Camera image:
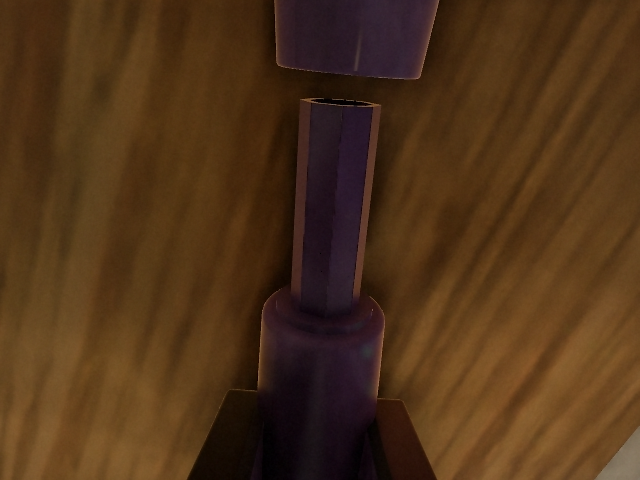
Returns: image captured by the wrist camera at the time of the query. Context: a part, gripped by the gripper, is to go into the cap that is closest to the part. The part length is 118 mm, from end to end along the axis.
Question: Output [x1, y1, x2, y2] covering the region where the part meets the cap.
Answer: [140, 30, 450, 340]
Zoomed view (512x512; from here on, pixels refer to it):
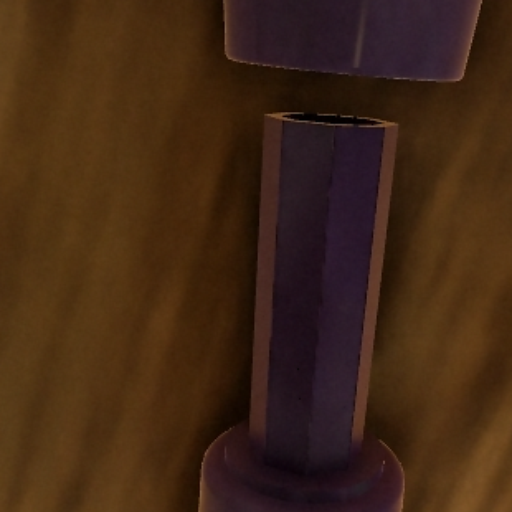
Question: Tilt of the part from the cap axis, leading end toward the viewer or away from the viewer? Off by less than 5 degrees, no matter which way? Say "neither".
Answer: neither
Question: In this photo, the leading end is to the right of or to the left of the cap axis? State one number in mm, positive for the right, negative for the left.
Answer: 0
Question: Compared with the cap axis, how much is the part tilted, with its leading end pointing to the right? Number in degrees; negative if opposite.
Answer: -1
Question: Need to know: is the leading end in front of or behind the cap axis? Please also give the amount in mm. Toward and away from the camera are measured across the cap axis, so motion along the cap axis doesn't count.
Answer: Can't tell exactly from this view: probably between 6 mm in front and 8 mm behind. I'd look again from closer, or from another side.
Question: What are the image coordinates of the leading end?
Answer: (331, 119)
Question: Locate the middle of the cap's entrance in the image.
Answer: (343, 69)
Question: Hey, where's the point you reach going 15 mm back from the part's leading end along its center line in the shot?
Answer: (314, 327)
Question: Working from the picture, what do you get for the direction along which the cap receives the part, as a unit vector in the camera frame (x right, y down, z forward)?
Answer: [0.09, -0.92, -0.39]
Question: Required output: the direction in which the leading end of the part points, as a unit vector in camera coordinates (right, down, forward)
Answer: [0.07, -0.93, -0.37]
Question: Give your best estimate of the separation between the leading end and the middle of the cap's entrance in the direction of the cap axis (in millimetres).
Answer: 3 mm
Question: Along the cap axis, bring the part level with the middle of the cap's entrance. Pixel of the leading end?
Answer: (336, 68)
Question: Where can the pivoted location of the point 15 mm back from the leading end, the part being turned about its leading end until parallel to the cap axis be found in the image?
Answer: (310, 326)
